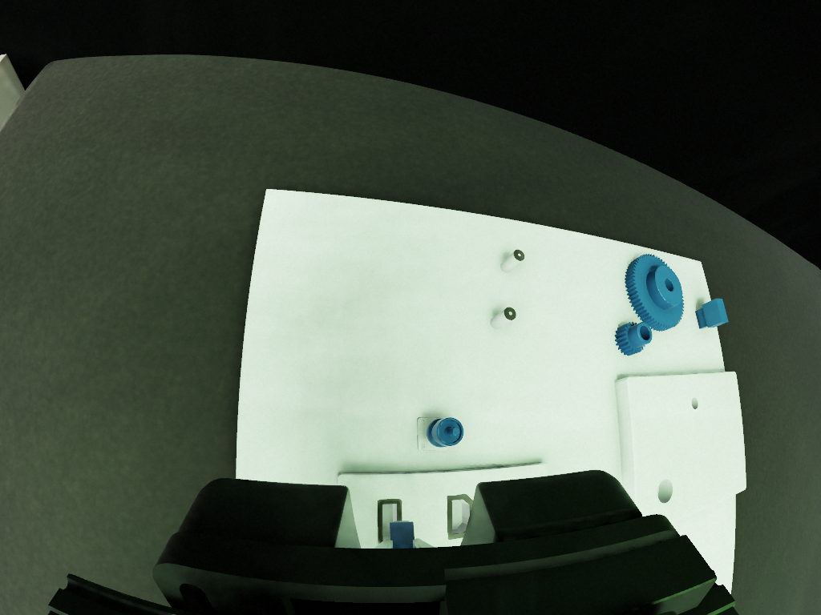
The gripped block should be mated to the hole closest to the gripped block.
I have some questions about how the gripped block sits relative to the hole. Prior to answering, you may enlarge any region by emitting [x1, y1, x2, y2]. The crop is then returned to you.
[350, 490, 450, 590]
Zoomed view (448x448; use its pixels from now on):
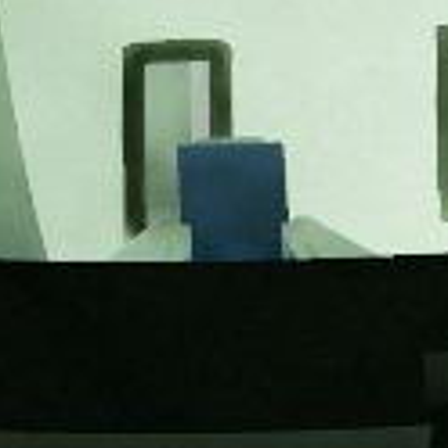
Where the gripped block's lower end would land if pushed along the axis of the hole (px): (179, 179)
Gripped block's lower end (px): (231, 227)
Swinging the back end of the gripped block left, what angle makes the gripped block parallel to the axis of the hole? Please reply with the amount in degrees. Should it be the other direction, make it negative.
-12
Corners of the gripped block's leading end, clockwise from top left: (193, 138), (263, 136), (268, 313), (199, 315)
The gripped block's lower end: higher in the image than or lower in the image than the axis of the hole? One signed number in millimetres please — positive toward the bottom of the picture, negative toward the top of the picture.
4
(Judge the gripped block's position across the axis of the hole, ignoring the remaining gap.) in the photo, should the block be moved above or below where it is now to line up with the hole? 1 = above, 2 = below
1
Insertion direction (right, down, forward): [-0.25, 0.33, 0.91]
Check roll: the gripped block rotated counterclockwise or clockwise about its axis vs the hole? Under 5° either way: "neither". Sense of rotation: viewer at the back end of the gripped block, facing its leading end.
neither
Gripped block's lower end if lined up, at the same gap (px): (231, 190)
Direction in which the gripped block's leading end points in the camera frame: [-0.04, 0.33, 0.94]
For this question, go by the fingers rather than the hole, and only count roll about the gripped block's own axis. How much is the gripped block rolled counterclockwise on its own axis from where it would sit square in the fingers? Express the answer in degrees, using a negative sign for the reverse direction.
1
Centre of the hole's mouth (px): (178, 146)
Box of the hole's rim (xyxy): [143, 61, 213, 231]
